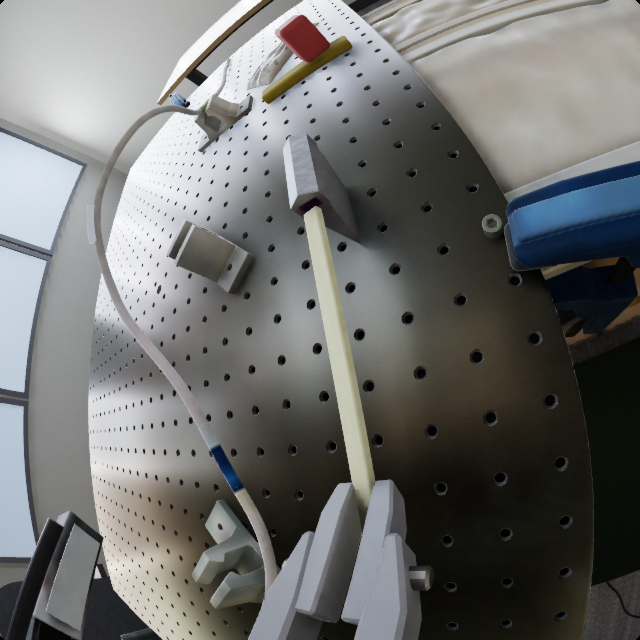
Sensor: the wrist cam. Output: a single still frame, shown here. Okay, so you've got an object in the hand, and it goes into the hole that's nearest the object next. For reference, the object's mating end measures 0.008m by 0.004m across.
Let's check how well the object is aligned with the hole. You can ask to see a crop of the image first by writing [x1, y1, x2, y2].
[250, 160, 350, 260]
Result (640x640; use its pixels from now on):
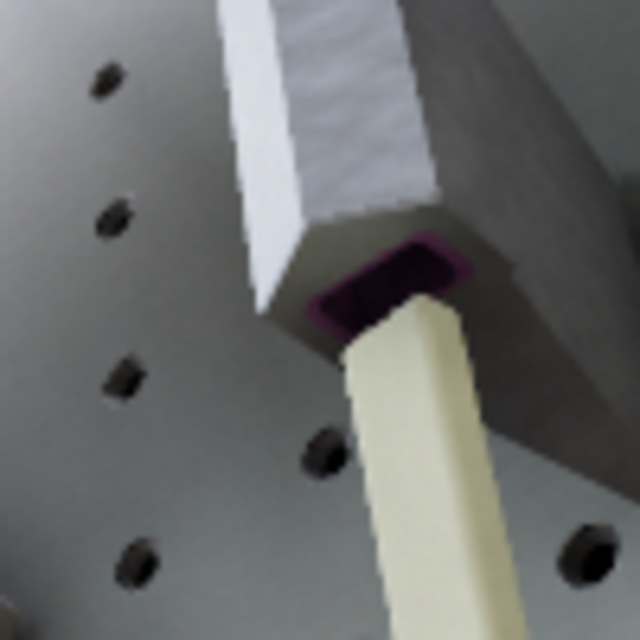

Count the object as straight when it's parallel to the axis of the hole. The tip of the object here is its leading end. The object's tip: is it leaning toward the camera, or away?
toward

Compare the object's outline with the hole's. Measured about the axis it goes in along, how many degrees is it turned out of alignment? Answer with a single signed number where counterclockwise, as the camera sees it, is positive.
+9 degrees
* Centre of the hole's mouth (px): [388, 289]
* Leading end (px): [398, 326]
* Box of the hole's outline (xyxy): [311, 237, 465, 339]
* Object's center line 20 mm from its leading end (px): [450, 585]
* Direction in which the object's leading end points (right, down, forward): [-0.17, -0.95, 0.27]
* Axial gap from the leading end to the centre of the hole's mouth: 2.9 mm
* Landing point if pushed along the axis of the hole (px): [392, 295]
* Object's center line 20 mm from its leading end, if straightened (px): [442, 572]
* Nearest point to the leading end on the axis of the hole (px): [394, 321]
